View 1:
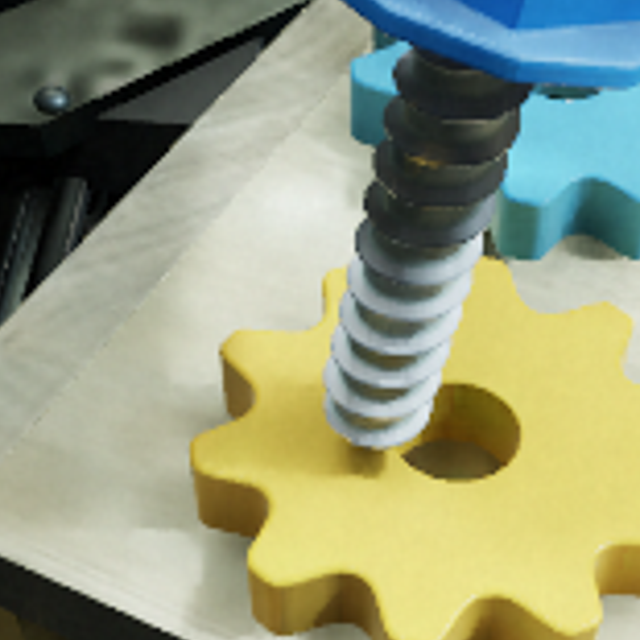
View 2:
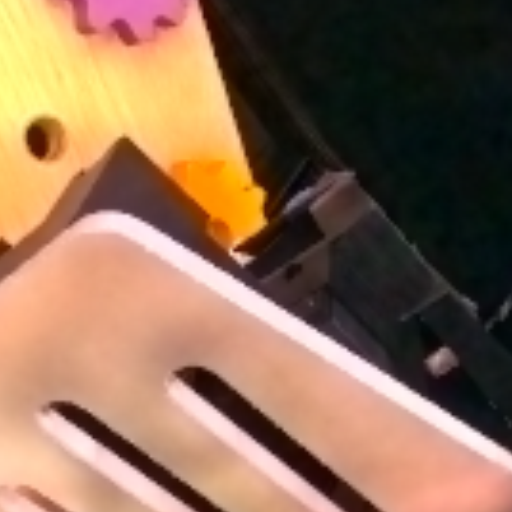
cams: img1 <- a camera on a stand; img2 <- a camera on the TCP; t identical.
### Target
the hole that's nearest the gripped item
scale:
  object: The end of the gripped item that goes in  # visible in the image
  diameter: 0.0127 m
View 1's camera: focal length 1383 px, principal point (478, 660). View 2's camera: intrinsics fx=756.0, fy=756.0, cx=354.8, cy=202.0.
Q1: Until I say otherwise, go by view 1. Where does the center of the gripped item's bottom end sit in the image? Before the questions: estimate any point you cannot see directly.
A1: (371, 414)

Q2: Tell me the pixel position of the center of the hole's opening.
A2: (455, 430)

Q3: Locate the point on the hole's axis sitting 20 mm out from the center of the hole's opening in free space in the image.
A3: (470, 284)

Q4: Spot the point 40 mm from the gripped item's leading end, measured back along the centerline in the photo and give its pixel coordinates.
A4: (473, 44)

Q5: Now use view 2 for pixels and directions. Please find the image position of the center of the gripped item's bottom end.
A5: (243, 252)

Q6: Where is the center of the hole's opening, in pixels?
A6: (216, 239)

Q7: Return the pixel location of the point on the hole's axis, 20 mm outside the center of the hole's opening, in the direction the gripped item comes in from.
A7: (257, 239)

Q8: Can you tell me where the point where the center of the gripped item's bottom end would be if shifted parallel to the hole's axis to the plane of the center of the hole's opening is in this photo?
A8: (235, 252)

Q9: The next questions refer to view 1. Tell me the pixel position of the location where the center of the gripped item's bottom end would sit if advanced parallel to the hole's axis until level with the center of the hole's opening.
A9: (370, 441)

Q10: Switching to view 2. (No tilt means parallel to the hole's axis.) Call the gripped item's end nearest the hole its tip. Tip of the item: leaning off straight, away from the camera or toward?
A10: Away

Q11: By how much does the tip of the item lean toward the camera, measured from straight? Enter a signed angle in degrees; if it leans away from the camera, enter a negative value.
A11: -11°

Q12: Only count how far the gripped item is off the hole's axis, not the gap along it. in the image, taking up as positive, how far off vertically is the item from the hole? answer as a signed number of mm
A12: -4.2 mm

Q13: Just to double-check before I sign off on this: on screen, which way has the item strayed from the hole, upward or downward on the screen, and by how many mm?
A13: Downward, 4.2 mm

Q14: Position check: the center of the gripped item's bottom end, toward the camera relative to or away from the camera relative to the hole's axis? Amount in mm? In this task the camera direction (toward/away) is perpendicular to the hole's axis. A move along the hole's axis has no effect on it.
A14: away, 7.9 mm

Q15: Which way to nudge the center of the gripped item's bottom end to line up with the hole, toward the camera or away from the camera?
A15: toward

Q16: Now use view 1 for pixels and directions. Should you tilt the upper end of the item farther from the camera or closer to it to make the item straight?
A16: closer

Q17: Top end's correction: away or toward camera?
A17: toward
